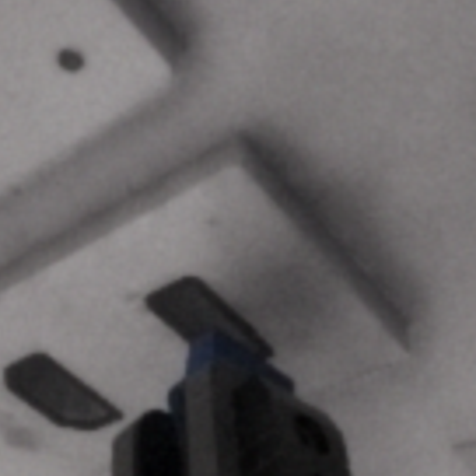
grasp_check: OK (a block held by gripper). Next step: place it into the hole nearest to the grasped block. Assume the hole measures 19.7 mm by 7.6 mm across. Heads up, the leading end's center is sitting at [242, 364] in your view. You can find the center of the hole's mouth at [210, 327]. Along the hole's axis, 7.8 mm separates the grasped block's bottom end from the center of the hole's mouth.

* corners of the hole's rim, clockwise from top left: [157, 302], [192, 285], [262, 351], [228, 366]
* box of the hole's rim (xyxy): [157, 285, 262, 366]
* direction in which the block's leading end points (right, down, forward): [0.06, -0.66, 0.75]
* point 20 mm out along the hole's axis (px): [198, 422]
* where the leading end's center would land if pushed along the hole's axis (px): [245, 329]

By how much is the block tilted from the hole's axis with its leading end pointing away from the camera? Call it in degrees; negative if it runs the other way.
+7

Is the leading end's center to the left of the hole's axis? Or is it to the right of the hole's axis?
right

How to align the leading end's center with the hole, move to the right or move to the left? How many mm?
left, 6.0 mm

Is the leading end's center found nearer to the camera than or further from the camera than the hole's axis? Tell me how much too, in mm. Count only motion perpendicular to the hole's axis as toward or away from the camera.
nearer, 0.6 mm

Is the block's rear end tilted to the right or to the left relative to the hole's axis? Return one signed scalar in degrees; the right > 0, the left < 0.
+1

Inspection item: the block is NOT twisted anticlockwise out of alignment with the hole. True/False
False
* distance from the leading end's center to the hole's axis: 6.0 mm
